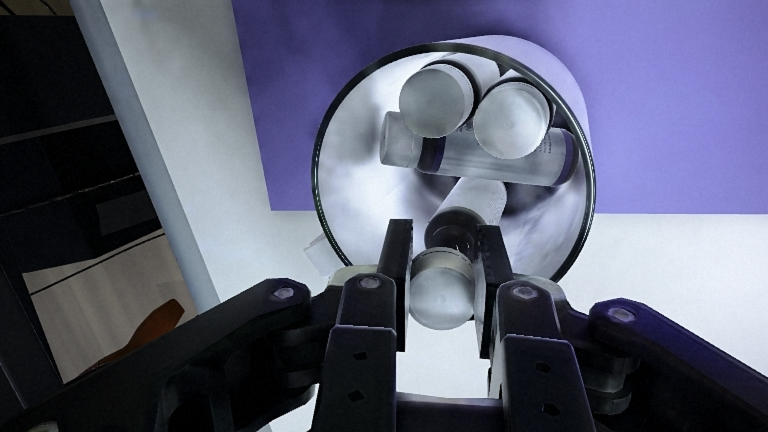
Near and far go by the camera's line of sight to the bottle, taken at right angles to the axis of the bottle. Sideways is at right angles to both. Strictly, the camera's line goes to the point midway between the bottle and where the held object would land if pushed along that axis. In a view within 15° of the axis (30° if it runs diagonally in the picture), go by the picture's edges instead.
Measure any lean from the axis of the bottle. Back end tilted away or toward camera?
toward
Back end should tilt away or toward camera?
away
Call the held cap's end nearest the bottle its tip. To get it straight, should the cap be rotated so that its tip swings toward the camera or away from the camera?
Toward the camera
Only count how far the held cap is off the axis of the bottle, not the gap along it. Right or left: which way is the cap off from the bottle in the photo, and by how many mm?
Right, 1.5 mm
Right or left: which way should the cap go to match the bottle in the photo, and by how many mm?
Left, 1.5 mm
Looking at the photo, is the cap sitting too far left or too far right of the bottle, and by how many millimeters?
Too far right, 1.5 mm
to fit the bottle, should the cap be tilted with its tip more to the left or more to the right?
right
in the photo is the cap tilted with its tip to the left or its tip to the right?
left
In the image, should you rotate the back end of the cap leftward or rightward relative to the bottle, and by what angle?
Leftward, 12°
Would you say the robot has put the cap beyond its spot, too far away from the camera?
No
